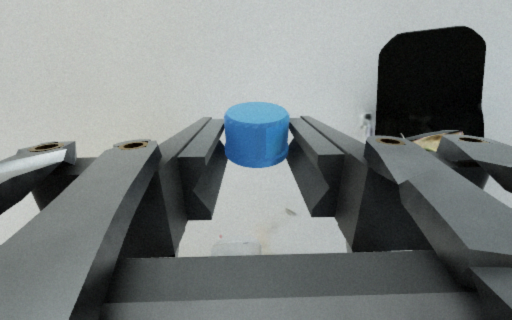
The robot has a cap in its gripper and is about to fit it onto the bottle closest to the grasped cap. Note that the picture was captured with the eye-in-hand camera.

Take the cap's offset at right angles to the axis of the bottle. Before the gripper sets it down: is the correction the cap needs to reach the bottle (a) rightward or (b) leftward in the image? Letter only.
b

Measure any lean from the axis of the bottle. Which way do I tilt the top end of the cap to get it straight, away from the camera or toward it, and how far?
Away from the camera, 26.8 degrees

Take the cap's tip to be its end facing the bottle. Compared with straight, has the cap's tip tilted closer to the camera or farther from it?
Farther from the camera.

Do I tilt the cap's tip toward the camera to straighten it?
Yes.

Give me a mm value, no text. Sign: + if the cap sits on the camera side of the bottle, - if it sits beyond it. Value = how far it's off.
-6.1
